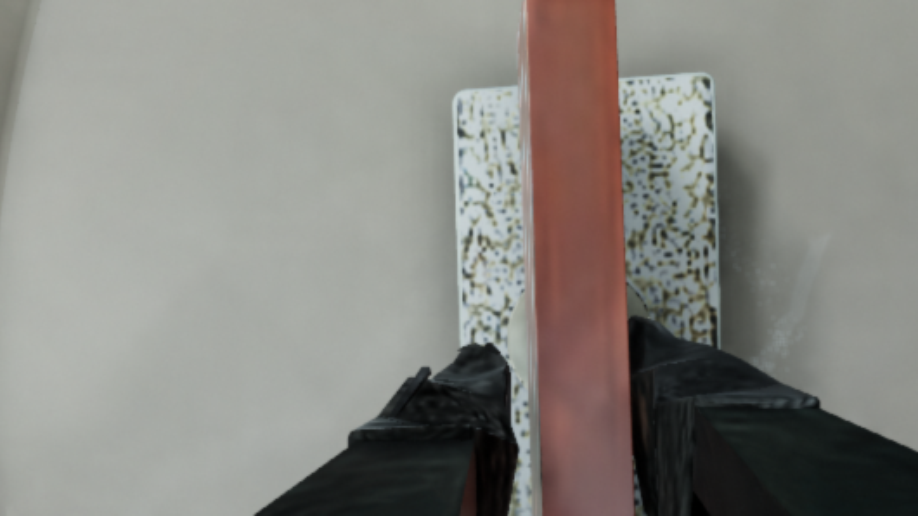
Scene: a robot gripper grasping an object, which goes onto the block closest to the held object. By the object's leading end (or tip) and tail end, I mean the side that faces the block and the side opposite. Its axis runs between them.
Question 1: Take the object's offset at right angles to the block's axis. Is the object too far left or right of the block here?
left
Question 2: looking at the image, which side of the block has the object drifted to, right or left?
left
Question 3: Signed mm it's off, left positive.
4.7 mm
